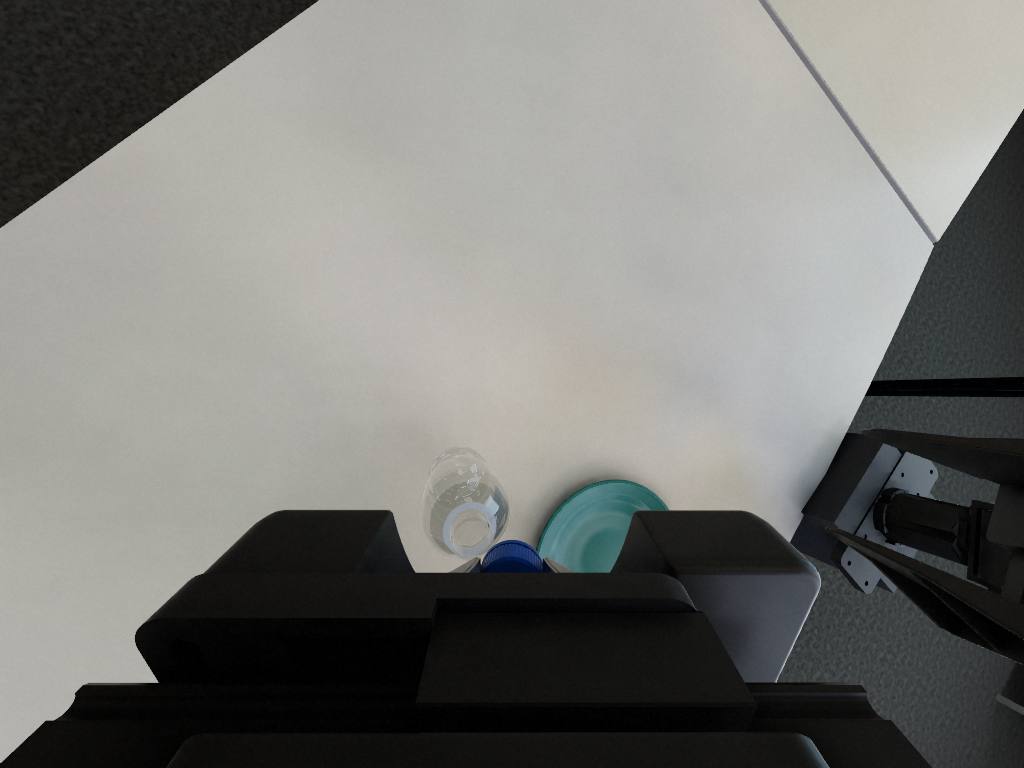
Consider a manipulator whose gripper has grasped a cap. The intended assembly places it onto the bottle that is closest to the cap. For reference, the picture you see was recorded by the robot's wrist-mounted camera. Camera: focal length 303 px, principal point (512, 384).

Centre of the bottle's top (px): (472, 539)
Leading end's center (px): (512, 571)
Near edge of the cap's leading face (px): (503, 540)
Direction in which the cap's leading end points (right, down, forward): [0.03, 0.01, 1.00]
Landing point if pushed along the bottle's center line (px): (500, 540)
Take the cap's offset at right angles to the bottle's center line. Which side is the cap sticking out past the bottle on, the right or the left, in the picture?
right
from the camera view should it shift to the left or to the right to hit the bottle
to the left
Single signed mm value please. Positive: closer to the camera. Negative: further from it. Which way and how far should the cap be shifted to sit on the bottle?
7.3
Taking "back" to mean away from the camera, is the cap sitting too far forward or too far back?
too far back
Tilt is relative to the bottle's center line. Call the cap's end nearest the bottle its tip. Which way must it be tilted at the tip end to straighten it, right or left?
left
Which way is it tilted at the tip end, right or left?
right
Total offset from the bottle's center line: 16.1 mm
